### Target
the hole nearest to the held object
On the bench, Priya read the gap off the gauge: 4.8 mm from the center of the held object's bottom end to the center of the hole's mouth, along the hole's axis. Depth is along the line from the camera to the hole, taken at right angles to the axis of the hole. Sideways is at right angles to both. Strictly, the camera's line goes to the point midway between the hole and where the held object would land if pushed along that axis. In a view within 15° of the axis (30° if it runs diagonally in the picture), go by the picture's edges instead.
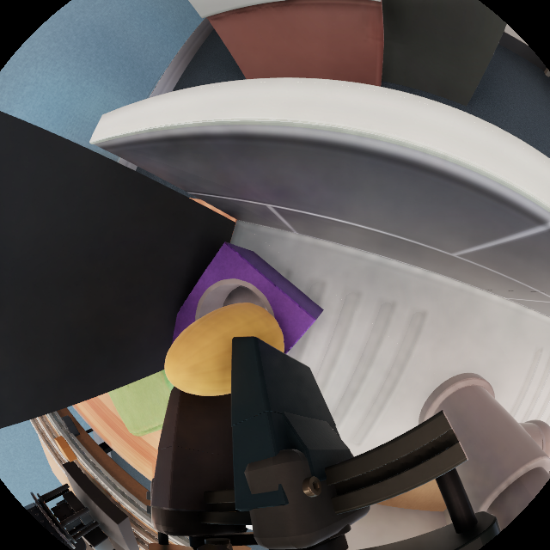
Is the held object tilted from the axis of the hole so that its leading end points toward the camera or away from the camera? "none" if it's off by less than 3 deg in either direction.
Toward
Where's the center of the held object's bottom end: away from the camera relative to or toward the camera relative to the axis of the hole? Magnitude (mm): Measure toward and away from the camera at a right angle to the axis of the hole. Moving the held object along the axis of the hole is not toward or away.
Toward, 5.5 mm
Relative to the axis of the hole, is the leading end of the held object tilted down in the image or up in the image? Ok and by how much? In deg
Down, 3 deg
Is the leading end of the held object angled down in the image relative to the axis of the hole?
Yes
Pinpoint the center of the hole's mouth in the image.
(232, 323)
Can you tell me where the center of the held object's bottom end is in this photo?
(246, 341)
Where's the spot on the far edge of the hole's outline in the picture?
(202, 337)
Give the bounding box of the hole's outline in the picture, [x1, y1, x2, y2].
[199, 283, 270, 362]
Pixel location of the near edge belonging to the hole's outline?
(266, 307)
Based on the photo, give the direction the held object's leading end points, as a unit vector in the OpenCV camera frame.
[0.36, 0.05, 0.93]
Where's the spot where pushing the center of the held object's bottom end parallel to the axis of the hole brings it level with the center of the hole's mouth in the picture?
(251, 339)
